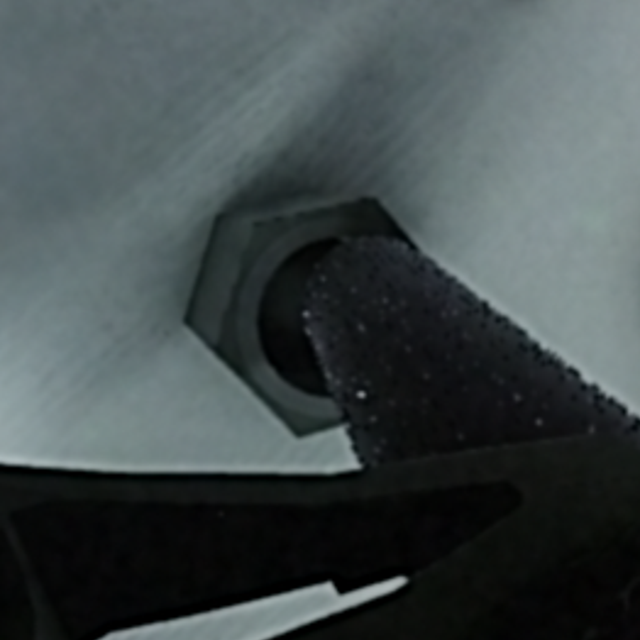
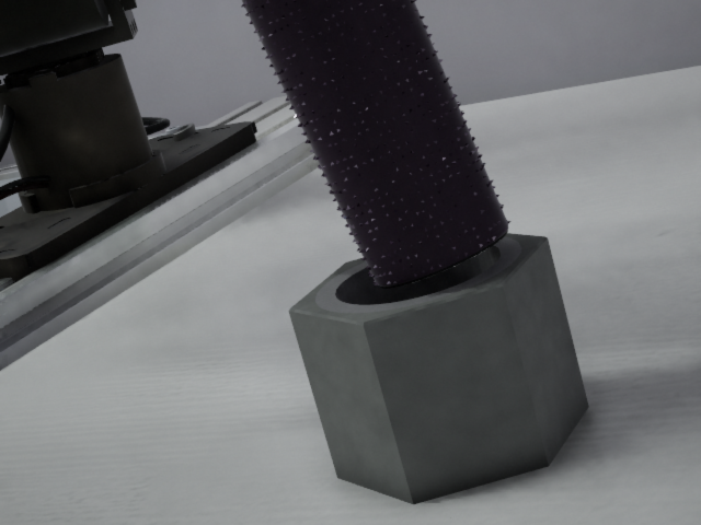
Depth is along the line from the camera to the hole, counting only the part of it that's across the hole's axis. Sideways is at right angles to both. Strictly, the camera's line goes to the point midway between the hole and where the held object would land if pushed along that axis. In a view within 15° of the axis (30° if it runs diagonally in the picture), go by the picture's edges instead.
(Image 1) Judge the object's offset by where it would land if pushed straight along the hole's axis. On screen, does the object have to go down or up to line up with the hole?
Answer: Down
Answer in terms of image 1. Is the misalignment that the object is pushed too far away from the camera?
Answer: Yes
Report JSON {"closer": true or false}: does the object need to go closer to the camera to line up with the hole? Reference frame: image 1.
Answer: {"closer": true}
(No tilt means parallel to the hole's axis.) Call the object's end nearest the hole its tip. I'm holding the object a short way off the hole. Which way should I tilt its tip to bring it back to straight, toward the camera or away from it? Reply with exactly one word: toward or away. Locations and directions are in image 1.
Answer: toward
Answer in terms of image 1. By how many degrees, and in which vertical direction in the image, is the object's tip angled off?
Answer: 10° up
